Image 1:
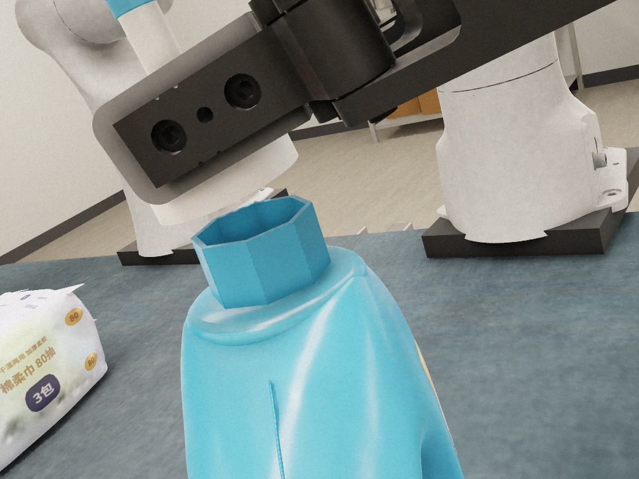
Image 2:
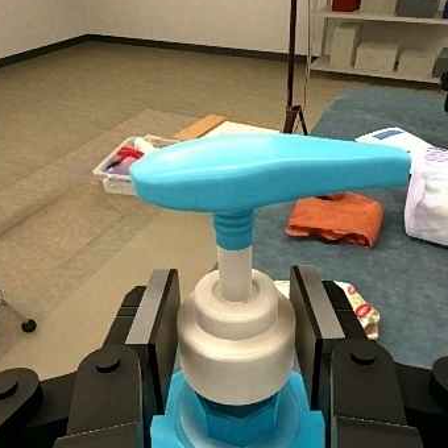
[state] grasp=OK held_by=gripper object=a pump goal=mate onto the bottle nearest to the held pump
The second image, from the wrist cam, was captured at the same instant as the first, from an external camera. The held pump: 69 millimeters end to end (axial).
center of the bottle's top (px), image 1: [250, 220]
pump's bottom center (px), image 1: [229, 187]
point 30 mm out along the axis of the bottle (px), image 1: [206, 97]
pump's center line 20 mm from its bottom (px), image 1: [188, 108]
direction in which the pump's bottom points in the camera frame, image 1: [0.41, 0.86, 0.31]
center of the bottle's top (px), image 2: [236, 378]
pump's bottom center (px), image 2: [237, 356]
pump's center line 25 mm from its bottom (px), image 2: [235, 294]
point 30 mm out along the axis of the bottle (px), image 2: [235, 318]
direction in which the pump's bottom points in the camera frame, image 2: [0.02, 0.86, 0.51]
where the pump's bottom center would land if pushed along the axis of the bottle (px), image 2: [237, 372]
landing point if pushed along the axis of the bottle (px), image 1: [241, 222]

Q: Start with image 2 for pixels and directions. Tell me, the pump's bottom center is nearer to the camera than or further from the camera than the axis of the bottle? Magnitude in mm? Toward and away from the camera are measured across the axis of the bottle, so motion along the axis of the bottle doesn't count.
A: 2 mm further

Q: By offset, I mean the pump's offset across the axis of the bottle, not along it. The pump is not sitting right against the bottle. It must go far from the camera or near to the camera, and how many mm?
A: Near to the camera, by 2 mm.

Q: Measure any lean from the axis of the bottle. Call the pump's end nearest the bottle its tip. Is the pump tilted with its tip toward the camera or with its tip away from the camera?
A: It's tilted 7.3° with its tip toward the camera.

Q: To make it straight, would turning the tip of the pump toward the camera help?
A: No

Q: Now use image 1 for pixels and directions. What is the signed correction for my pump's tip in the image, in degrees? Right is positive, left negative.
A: -7.0°
